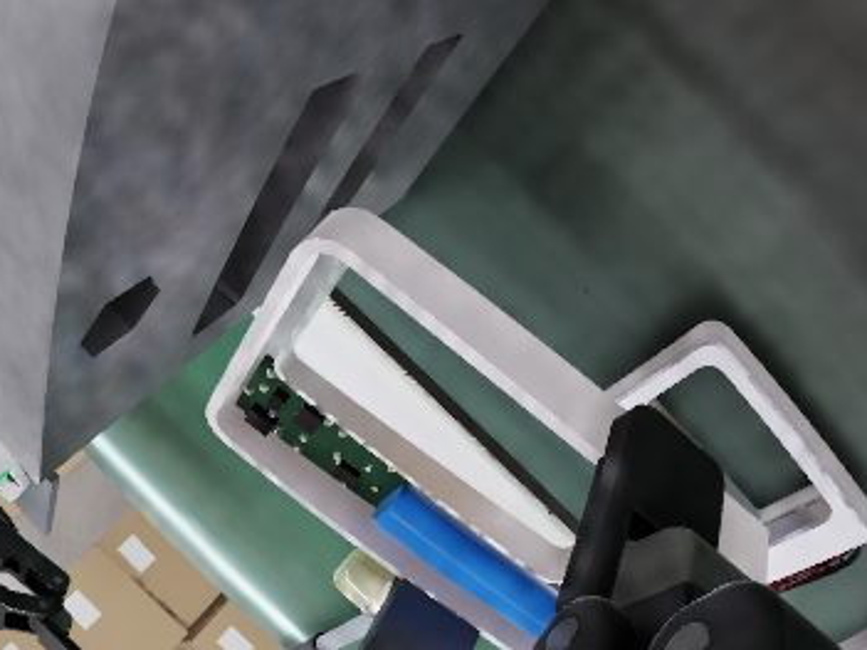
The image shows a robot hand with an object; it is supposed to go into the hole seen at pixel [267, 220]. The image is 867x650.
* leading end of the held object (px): (258, 323)
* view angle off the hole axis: 75°
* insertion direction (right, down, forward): [-0.73, -0.68, 0.07]

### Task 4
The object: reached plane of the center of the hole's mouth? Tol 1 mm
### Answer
no
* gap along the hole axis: 12 mm
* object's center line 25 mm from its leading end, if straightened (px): (360, 420)
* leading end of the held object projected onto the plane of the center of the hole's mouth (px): (212, 278)

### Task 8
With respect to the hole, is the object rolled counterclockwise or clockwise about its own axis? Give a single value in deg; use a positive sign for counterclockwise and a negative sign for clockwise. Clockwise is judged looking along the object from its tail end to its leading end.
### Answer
-2

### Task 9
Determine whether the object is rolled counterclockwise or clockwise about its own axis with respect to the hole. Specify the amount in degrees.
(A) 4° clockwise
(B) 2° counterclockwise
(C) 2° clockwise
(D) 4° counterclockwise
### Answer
C

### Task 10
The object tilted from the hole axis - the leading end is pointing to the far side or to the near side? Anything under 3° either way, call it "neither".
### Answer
near side

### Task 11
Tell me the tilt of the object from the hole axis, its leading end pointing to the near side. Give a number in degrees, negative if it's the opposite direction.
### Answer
4

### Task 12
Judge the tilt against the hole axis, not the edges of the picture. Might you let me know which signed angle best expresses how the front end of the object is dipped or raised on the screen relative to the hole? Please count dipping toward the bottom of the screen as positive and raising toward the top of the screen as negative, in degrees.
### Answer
+6°

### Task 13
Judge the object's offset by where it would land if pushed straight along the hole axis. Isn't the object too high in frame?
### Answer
No
